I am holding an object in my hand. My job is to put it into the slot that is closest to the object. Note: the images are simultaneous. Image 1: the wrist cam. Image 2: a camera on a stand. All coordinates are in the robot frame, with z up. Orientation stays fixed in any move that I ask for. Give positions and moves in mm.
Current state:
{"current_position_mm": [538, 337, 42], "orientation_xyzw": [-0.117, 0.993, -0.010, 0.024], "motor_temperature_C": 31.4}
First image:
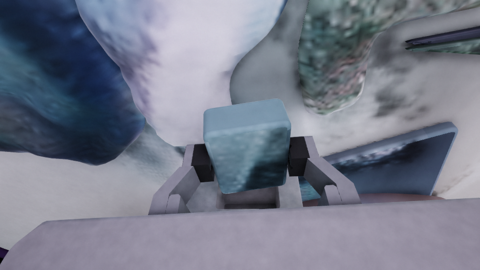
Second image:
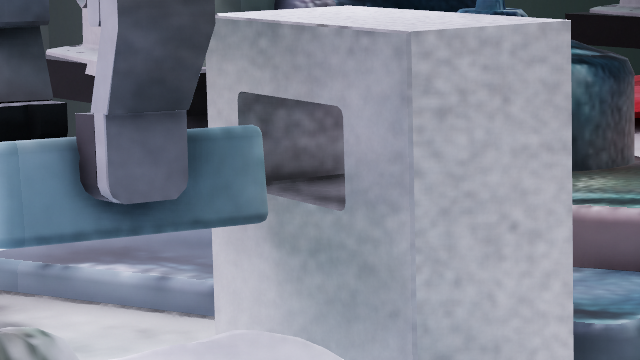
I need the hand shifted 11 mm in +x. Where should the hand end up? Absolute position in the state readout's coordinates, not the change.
[549, 337, 42]
